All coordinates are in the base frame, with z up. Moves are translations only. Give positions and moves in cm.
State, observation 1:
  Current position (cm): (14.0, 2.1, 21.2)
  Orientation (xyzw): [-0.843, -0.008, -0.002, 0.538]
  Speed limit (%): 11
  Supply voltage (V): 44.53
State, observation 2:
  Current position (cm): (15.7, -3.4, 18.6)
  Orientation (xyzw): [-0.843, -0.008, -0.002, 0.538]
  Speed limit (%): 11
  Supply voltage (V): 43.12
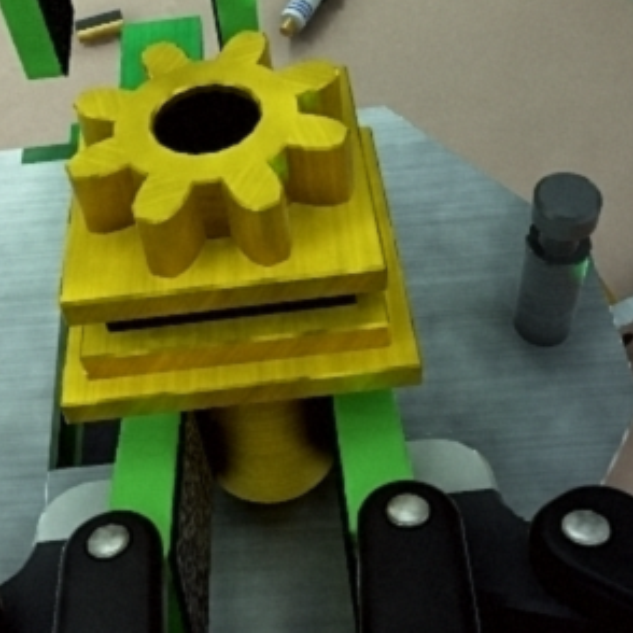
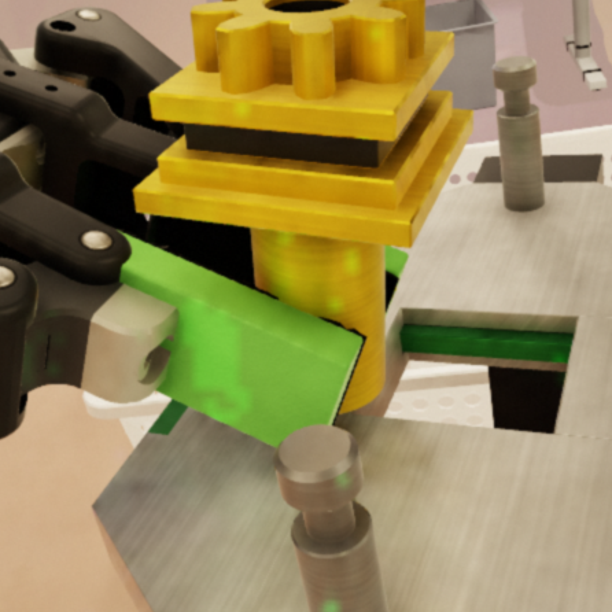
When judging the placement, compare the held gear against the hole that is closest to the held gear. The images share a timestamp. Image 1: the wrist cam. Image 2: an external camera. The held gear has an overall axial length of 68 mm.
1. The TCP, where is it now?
(15.7, -3.4, 18.6)
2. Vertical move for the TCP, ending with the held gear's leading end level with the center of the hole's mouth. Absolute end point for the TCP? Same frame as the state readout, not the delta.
(15.7, -3.4, 17.7)
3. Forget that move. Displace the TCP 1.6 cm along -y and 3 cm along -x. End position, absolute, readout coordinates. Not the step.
(12.7, -5.0, 18.6)
